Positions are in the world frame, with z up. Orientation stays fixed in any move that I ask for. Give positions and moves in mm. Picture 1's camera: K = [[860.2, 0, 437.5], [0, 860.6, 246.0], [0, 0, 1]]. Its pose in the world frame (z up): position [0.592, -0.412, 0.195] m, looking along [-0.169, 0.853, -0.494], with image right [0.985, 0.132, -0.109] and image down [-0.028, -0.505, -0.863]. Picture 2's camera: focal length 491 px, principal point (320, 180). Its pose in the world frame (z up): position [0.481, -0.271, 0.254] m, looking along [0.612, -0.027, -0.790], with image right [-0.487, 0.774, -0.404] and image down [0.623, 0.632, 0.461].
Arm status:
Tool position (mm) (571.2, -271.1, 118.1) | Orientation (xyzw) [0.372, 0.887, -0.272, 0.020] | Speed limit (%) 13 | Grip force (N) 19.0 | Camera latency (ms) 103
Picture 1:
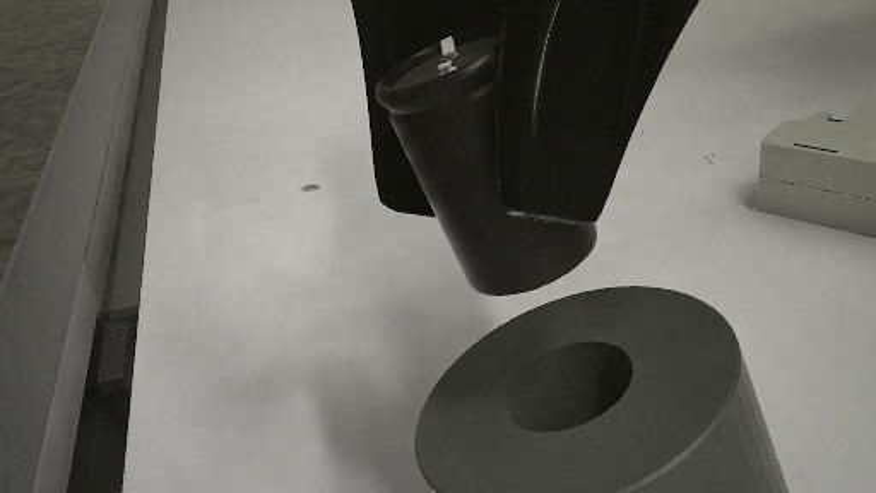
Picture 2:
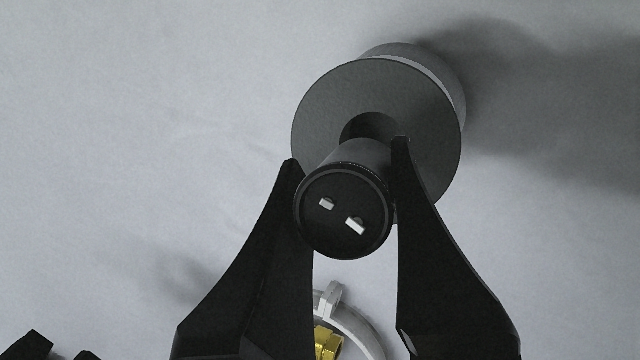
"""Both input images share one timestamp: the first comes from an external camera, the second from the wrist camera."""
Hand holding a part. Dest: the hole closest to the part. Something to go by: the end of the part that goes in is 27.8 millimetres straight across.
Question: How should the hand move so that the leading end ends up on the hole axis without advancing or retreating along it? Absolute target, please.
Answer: (567.9, -274.2, 117.1)
